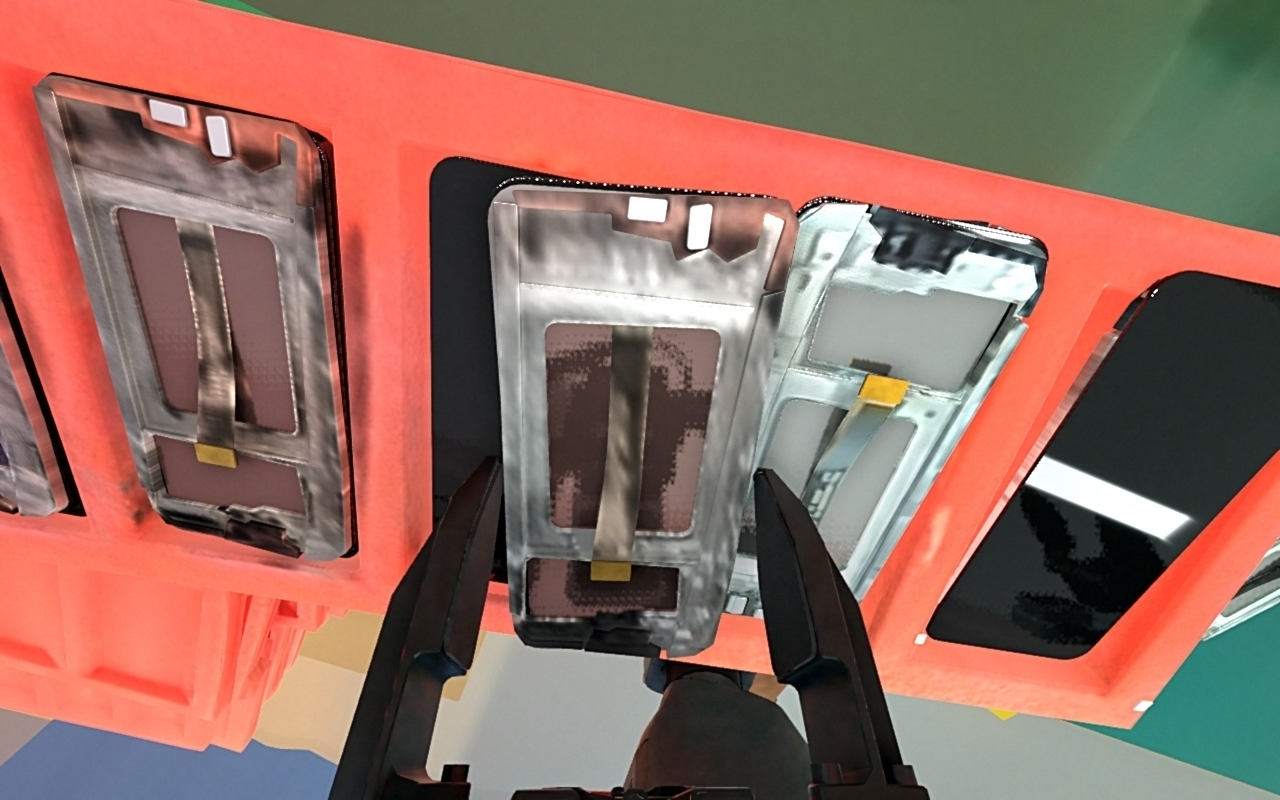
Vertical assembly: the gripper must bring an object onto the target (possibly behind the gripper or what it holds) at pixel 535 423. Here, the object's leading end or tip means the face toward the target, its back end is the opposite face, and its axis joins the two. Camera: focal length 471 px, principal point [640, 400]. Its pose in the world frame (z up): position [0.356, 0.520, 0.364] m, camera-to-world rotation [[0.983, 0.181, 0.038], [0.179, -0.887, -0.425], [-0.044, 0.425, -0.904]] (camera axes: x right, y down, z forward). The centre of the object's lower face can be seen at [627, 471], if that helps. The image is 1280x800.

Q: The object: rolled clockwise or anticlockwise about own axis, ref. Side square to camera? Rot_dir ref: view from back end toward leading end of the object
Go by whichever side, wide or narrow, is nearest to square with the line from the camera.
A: Clockwise
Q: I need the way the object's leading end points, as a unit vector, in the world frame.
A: [-0.08, 0.01, -1.00]
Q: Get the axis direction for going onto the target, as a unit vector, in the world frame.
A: [0.00, 0.00, -1.00]
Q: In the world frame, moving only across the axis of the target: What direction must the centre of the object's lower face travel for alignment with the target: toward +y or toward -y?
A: -y
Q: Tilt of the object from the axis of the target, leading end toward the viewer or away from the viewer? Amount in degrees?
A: 0°
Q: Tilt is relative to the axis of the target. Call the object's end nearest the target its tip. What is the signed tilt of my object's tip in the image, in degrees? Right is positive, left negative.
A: -5°
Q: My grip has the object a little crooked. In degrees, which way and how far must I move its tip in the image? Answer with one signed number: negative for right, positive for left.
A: -5°
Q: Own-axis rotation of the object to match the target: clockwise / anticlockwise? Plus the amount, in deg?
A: Clockwise, 6°
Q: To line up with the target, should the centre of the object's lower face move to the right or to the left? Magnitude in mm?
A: Left, 33.0 mm
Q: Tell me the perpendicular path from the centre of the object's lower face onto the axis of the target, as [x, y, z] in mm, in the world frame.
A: [-33.7, -2.9, 0.0]
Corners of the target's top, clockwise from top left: [426, 147], [690, 200], [606, 601], [431, 572]
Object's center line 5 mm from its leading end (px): [627, 481]
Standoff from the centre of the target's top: 23.5 mm
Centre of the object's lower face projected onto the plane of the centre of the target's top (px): [632, 433]
